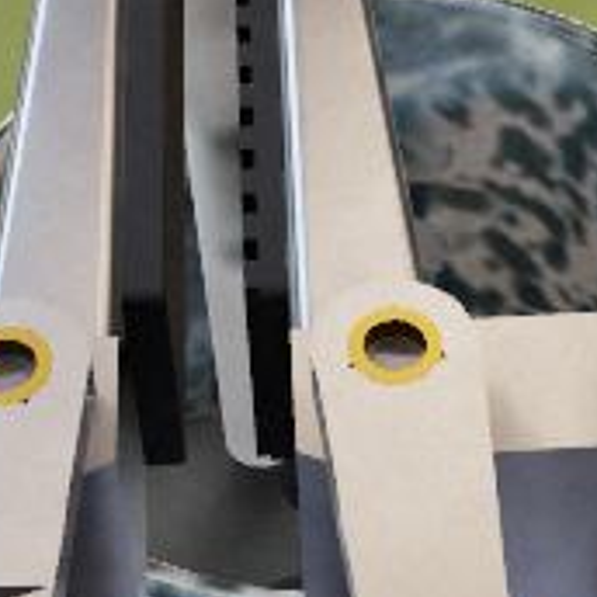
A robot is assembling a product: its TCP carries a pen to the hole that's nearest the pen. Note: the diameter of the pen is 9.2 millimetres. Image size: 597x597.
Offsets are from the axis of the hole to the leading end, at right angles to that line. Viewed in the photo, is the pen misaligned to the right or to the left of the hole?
Left

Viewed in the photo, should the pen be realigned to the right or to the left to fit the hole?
Right

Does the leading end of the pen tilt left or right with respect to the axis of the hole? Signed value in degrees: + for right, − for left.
0

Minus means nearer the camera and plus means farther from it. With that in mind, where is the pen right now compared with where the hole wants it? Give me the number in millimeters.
+4.4 mm

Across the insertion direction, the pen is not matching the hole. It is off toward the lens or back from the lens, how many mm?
Back from the lens, 4.4 mm.

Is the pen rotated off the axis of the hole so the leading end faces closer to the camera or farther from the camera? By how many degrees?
4° farther

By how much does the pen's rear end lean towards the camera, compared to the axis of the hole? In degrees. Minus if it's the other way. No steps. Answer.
4

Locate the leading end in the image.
(263, 445)

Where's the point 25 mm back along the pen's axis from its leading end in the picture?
(249, 319)

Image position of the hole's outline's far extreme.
(328, 433)

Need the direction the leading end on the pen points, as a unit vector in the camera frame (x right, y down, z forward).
[0.00, 0.69, 0.73]

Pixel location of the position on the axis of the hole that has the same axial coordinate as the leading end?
(332, 465)

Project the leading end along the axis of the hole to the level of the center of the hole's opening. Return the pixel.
(264, 455)

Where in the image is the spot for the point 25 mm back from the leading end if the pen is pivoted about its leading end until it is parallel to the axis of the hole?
(248, 308)
